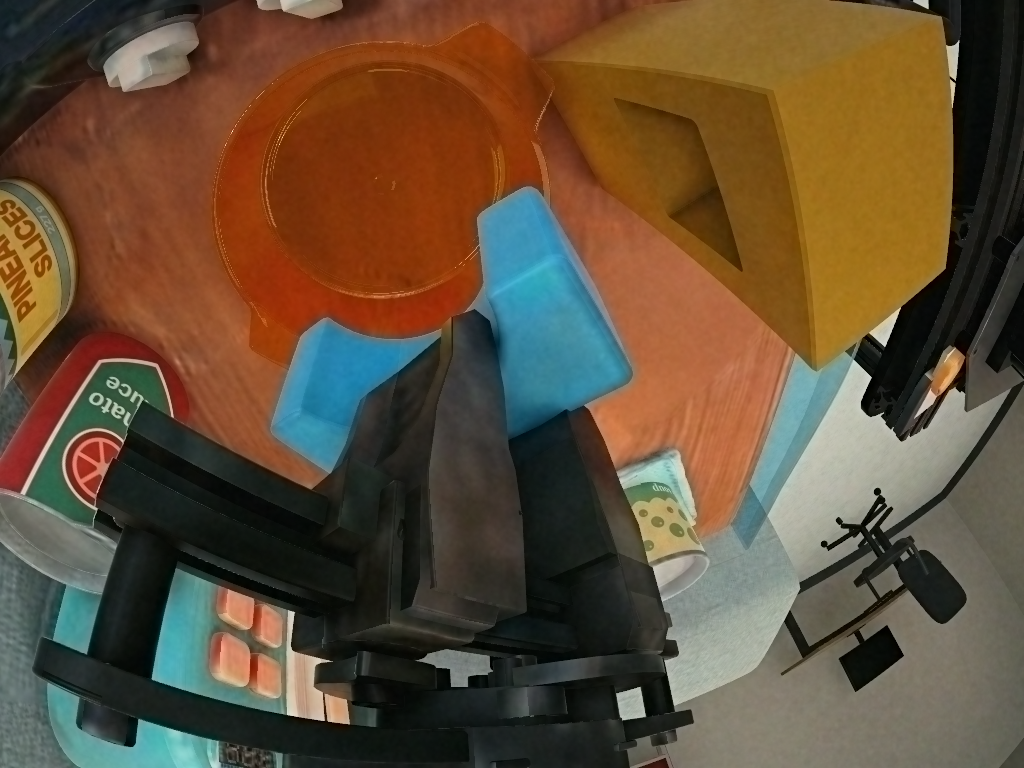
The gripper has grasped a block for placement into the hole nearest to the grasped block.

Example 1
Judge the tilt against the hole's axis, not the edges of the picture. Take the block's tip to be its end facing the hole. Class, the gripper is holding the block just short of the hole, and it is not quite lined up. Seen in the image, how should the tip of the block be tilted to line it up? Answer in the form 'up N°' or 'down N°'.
up 4.5°

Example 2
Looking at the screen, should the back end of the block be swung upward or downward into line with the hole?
downward

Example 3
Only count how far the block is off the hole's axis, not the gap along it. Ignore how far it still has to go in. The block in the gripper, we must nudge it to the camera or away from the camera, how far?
Away from the camera, 6.6 mm.

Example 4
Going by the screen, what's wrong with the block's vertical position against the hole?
It's low

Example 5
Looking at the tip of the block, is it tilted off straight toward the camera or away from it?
Toward

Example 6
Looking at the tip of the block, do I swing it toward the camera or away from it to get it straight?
Away

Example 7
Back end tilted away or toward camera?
away
